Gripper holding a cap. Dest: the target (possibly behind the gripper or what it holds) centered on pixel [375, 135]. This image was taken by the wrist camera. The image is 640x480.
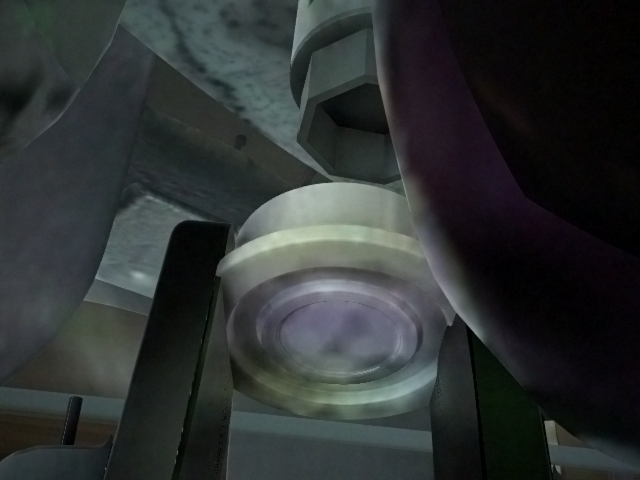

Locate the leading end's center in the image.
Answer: x=341, y=263
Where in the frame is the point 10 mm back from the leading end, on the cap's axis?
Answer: x=339, y=324
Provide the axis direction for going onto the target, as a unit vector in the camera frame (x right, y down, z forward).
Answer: [0.06, -0.84, 0.54]
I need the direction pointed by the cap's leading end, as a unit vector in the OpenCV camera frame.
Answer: [0.05, -0.70, 0.71]
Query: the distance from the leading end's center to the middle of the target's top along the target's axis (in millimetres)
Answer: 21.0 mm
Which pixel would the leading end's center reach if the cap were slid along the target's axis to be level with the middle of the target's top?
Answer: x=348, y=142
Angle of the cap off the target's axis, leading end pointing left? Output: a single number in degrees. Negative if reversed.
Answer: 0.9
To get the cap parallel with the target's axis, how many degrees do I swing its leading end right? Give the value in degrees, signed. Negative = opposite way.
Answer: 0.9
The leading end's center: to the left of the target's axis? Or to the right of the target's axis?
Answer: Left
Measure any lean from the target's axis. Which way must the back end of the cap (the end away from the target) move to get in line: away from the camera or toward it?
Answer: Away from the camera
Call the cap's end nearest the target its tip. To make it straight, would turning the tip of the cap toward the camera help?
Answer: Yes
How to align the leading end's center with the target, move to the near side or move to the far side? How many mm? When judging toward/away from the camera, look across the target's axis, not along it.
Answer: Near side, 1.7 mm
